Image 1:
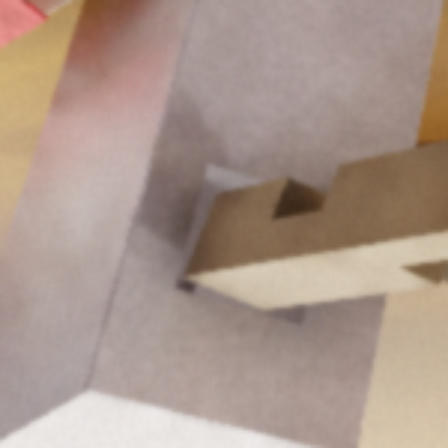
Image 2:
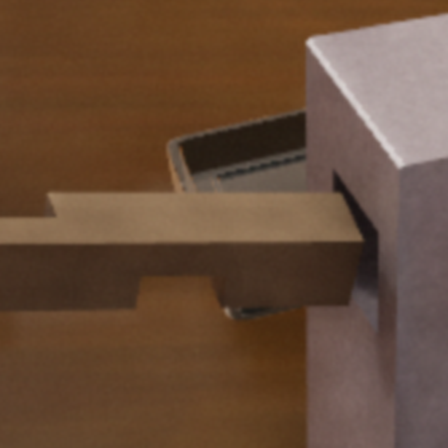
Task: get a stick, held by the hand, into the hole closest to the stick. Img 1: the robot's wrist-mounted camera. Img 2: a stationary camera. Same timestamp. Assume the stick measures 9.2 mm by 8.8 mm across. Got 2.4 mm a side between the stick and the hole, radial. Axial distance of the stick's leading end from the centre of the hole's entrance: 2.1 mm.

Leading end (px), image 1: (239, 251)
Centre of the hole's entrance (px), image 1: (255, 244)
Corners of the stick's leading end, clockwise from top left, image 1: (217, 193), (294, 227), (262, 309), (182, 276)
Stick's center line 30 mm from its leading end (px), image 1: (399, 222)
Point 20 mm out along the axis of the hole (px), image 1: (350, 186)
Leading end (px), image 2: (344, 249)
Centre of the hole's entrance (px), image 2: (355, 250)
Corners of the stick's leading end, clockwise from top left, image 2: (341, 192), (364, 241), (348, 305), (326, 256)
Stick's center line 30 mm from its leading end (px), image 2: (75, 251)
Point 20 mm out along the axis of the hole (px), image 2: (182, 286)
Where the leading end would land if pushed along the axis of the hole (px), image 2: (362, 245)
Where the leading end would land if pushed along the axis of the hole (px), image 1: (230, 257)

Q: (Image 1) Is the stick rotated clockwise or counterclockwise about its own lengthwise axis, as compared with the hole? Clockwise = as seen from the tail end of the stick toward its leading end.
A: Clockwise

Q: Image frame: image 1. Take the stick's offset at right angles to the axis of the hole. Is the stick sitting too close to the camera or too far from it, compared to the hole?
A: Too close

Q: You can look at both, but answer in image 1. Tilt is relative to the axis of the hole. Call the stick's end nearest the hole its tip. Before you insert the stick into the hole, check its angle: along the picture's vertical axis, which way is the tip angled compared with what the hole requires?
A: Up

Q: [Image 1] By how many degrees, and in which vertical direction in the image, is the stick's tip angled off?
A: 10° up

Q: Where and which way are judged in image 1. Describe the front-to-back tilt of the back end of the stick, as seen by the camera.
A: Leaning toward the camera

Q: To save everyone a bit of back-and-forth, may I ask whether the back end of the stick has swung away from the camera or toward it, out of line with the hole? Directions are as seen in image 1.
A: Toward

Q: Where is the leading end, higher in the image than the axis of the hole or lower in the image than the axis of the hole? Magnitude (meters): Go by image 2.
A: Higher, 0.0004 m

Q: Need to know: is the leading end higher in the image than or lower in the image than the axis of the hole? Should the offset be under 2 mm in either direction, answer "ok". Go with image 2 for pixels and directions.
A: ok

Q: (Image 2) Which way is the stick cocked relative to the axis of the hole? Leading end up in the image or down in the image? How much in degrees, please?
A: Down, 11 deg

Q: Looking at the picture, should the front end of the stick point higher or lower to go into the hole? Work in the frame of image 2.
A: higher
